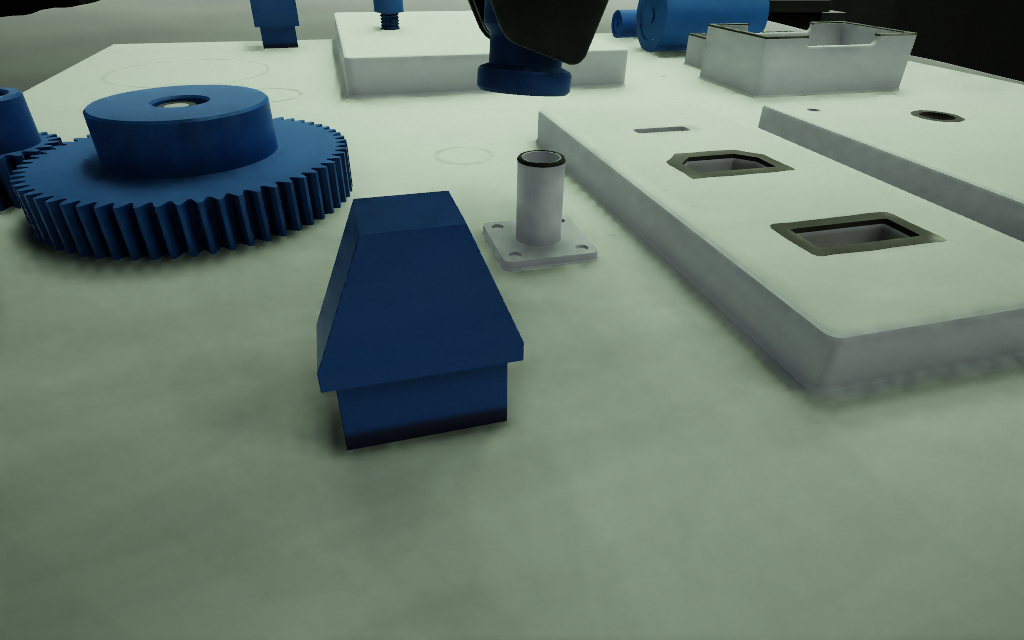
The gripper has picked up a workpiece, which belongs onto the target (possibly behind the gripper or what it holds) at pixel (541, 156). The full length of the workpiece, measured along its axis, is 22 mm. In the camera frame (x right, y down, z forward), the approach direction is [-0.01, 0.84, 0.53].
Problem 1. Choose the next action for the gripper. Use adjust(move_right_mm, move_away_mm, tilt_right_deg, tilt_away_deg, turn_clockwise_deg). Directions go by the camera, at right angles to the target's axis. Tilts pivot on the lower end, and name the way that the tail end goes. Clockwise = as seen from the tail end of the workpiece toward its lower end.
adjust(3.3, 2.9, -3, -7, 0)
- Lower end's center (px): (523, 91)
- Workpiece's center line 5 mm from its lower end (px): (525, 57)
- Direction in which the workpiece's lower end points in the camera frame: [-0.07, 0.90, 0.43]
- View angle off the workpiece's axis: 86°
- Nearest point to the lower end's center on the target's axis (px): (544, 88)
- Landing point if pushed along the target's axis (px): (521, 161)
